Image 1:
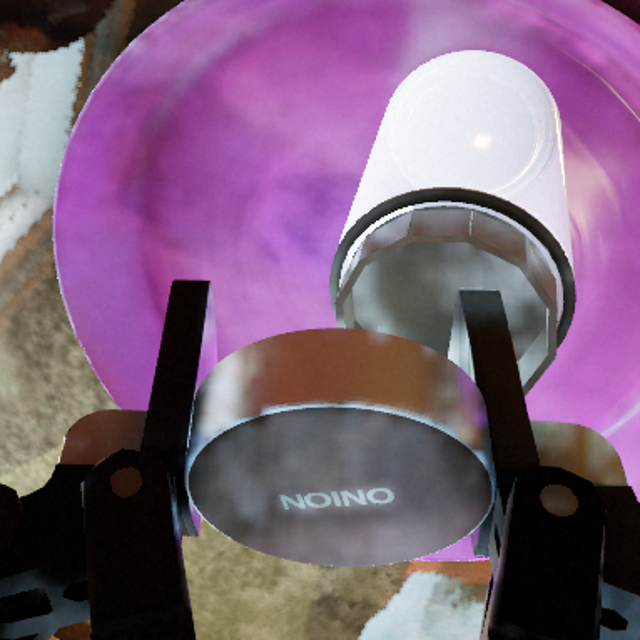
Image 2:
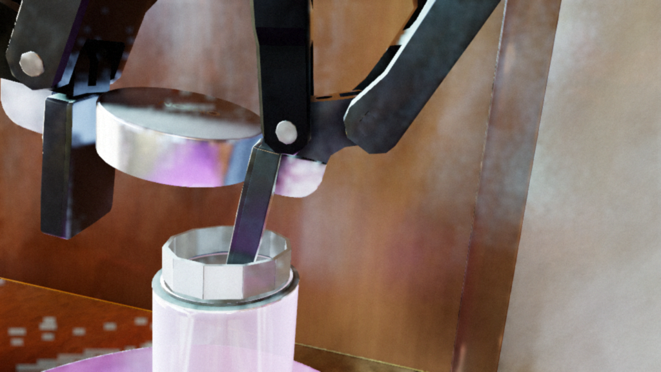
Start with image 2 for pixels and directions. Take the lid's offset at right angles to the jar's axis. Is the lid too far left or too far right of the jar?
left
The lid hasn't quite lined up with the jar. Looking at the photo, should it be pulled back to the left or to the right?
It should be pulled back to the right.
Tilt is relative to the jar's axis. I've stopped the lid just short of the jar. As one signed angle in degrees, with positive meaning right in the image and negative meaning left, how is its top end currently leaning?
6°
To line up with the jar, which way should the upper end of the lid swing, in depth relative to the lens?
Away from the lens
